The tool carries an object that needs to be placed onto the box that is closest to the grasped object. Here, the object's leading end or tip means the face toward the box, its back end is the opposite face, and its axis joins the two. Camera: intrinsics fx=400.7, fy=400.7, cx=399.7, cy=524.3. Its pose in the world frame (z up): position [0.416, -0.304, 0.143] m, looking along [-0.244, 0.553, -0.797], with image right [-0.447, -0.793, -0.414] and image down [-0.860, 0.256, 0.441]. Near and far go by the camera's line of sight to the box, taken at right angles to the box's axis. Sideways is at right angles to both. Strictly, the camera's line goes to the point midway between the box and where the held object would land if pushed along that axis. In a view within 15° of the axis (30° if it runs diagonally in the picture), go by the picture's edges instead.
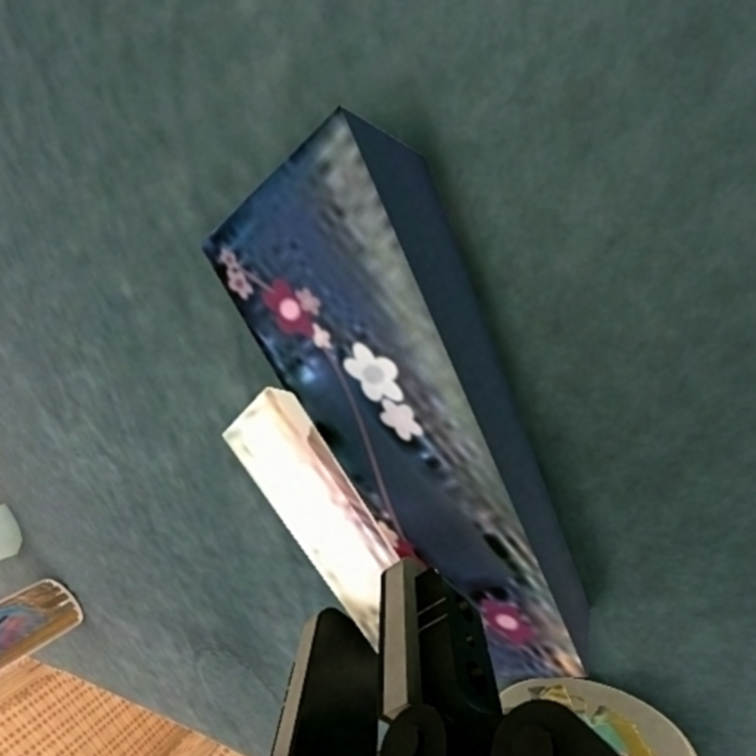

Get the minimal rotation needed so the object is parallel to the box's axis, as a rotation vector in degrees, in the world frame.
[-11, -10, 0]
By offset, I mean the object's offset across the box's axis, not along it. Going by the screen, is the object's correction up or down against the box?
The correction is up on the screen.
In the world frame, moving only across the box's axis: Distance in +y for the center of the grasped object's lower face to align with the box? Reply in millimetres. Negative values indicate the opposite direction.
-10.2
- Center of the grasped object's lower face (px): (344,533)
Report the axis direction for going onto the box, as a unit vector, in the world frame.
[0.00, 0.00, -1.00]
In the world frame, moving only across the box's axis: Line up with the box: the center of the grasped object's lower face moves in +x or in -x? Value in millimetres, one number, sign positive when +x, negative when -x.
6.0
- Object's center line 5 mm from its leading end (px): (336,537)
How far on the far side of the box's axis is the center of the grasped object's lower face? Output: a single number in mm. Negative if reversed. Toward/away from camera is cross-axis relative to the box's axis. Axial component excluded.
11.4
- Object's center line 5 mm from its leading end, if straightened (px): (334,541)
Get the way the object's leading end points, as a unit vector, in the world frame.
[-0.18, 0.19, -0.96]
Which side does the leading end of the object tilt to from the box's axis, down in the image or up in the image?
Down
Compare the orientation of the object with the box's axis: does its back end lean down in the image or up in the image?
Up
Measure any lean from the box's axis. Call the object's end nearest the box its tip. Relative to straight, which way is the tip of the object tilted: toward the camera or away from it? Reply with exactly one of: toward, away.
away
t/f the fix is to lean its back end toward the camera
false
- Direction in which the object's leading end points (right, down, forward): [0.33, -0.22, 0.92]
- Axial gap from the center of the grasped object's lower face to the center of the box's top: 24.8 mm
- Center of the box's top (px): (402,470)
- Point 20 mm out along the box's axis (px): (371,495)
